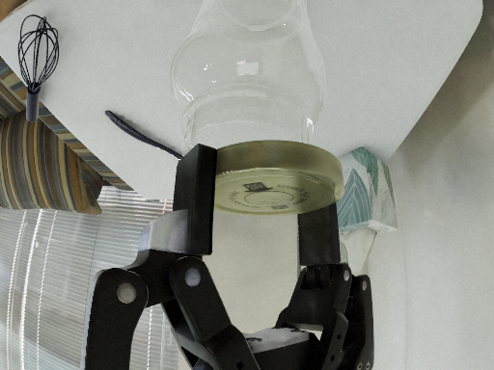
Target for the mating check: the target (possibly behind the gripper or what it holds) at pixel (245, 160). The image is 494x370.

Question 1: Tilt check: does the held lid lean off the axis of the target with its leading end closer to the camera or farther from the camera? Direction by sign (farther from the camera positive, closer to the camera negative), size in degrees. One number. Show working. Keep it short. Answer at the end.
Leading end at (267, 176)
10 mm back along its center line: (268, 198)
If it were straight, that would be at (267, 197)
The difference has a component of 0.5 px farther from the camera
At about 0.82 px/mm, that's 0.5 / 0.82 = 0.6 mm
Its back end leans asin(0.6 / 10) = 3° that way, so its leading end points closer to the camera
So: -3
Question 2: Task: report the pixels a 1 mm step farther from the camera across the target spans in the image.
1.1
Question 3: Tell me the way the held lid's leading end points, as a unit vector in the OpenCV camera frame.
[0.01, -0.94, 0.34]
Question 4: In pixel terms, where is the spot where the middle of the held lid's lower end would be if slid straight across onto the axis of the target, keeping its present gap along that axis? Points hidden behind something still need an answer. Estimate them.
(244, 175)
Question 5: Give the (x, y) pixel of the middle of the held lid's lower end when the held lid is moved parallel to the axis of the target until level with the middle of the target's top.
(268, 162)
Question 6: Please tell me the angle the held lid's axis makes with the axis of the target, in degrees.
4 degrees
